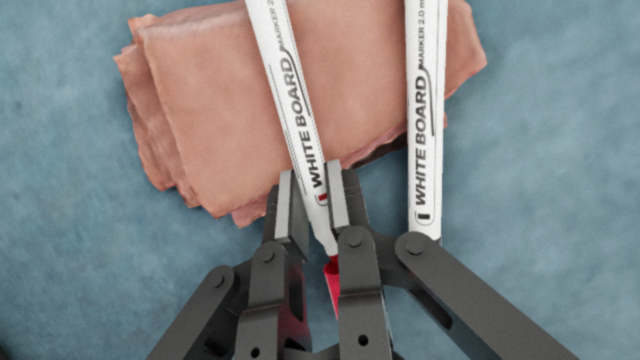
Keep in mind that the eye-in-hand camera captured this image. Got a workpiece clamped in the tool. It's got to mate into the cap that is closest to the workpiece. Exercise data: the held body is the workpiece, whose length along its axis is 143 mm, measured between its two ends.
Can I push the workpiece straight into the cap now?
Yes. It's lined up and straight, so push it straight in.
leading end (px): (335, 262)
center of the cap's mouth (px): (337, 266)
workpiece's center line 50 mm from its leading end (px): (310, 169)
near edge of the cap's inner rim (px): (339, 273)
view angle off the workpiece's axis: 57°
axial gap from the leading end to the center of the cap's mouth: 1 mm
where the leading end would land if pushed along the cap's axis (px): (336, 264)
